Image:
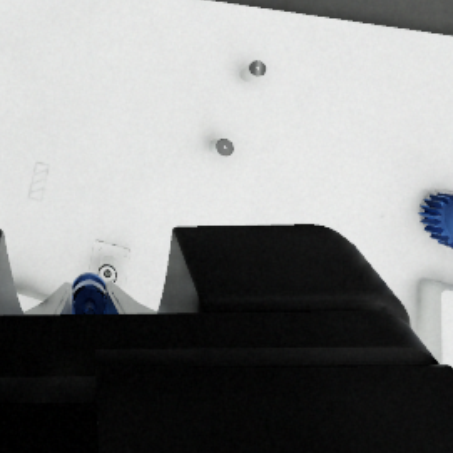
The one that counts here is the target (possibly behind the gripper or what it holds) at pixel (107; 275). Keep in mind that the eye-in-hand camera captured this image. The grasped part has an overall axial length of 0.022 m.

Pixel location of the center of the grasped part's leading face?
[89, 294]
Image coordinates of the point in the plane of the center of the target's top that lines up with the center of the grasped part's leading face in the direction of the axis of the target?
[96, 269]
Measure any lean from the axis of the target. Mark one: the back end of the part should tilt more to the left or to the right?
left
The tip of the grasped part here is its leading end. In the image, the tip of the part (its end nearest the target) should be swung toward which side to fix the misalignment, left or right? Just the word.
right
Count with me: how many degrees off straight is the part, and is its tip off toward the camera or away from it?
5 degrees, away from the camera.
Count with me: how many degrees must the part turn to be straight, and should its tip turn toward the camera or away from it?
5 degrees, toward the camera.
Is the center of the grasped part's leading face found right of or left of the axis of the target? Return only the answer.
Left
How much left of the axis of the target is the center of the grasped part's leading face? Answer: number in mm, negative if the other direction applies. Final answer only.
5
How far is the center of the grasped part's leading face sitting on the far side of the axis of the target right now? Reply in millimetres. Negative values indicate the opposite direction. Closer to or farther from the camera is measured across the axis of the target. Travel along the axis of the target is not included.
-1
